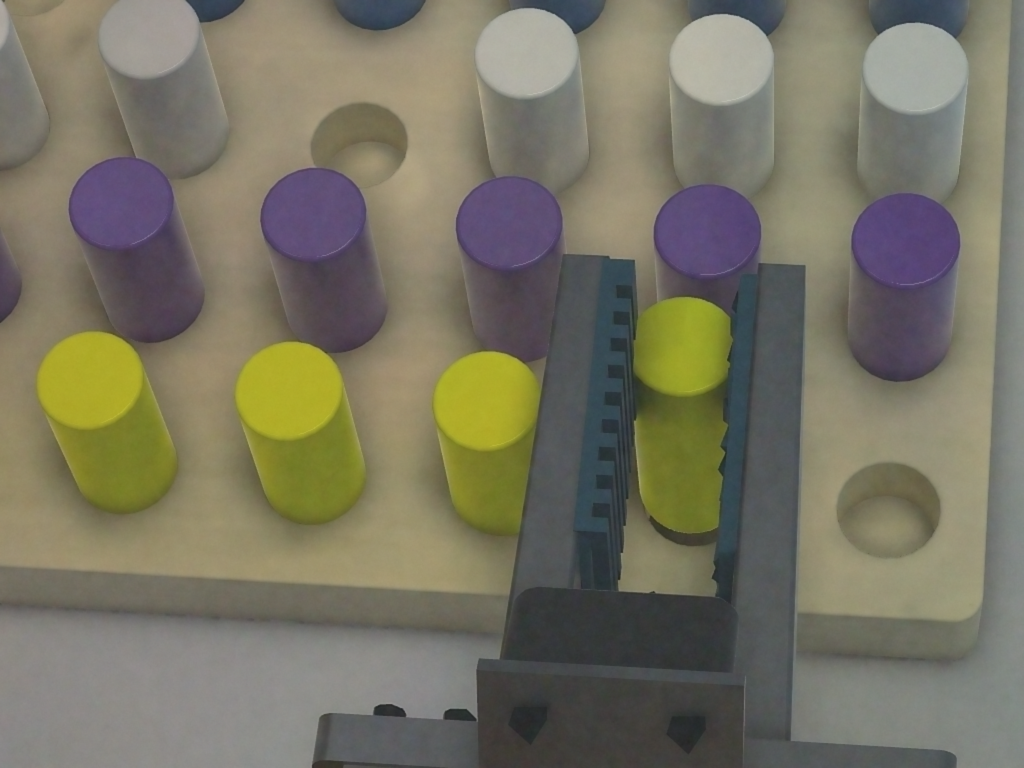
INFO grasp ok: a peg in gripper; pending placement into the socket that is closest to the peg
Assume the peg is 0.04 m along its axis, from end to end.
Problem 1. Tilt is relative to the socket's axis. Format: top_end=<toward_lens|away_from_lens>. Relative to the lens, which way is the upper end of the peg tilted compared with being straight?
top_end=away_from_lens
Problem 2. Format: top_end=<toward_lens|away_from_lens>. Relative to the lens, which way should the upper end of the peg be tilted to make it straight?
top_end=toward_lens
